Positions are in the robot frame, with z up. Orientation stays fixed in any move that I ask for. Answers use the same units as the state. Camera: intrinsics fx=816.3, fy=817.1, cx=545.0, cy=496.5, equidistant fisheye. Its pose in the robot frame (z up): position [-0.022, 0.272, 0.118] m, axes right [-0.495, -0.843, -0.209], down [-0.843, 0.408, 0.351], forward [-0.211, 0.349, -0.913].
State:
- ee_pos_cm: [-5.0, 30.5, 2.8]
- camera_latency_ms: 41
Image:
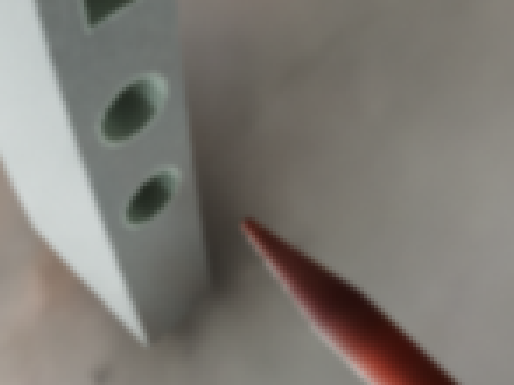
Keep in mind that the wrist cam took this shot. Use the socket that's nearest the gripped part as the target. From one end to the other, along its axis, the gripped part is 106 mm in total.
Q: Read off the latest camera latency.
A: 41 ms
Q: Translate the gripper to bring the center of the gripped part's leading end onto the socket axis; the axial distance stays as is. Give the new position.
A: [-5.0, 30.6, 2.3]
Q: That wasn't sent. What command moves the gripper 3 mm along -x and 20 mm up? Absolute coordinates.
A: [-5.3, 30.5, 4.8]
